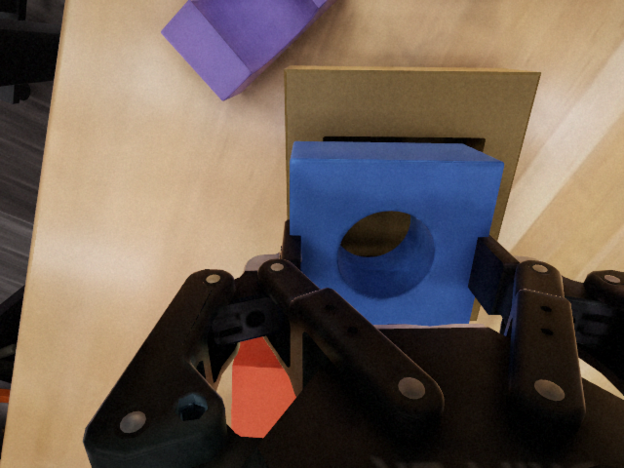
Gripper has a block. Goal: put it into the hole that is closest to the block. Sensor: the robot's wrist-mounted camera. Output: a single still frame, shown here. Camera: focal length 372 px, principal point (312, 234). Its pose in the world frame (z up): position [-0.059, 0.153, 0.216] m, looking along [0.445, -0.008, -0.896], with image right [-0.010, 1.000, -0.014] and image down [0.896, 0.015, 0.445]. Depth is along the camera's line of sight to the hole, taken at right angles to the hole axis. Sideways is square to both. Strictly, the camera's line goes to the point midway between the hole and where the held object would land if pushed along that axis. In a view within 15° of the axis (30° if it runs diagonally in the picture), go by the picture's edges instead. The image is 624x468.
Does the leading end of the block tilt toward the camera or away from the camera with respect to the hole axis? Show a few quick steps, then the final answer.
Leading end at (371, 222)
30 mm back along its center line: (384, 249)
If it were straight, that would be at (381, 253)
The difference has a component of 2.2 px toward the camera
At about 2.15 px/mm, that's 2.2 / 2.15 = 1.0 mm
Its back end leans asin(1.0 / 30) = 2° that way, so its leading end points away from the camera
Answer: away
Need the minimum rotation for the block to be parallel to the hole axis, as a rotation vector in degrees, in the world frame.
[2, 3, 0]
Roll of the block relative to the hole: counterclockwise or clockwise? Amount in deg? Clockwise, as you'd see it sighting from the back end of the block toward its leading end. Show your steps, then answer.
Across its leading end, its midline runs from (293, 221) to (449, 223)
Matched to the hole, that would run from (293, 222) to (450, 222)
So it's rolled about 1° clockwise
Answer: 1° clockwise
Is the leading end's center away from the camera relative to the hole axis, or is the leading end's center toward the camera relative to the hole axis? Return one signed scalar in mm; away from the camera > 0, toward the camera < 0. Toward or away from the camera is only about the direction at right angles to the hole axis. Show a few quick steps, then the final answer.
Leading end at (371, 222), hole at (395, 212)
Gap along the axis ≈ 14.1 mm
Pushed straight in, it lands at (368, 210)
Its miss has a component of 11.2 px toward the camera
Scale that way ≈ 1.78 px/mm
Offset = 11.2 / 1.78 = 6.3 mm
Answer: -6.3
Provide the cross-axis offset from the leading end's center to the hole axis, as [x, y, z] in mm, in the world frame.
[0.6, 13.8, 0.0]
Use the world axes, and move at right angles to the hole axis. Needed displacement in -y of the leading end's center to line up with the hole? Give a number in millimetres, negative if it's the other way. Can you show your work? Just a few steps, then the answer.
Move right ≈ 12.3 mm, along [-0.42, 0.91, 0.00]
Move away from the camera ≈ 6.3 mm, along [0.91, 0.42, 0.00]
y: 12.3 × 0.91 + 6.3 × 0.42 = 13.8 mm
Answer: -13.8
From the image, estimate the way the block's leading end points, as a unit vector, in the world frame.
[0.05, -0.03, -1.00]
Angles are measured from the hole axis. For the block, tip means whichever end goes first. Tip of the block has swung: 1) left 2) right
1
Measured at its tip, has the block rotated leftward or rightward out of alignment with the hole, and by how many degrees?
Leftward, 3°
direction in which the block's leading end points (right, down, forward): [-0.02, -0.40, 0.92]
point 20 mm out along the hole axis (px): (403, 229)
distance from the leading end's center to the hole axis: 13.8 mm
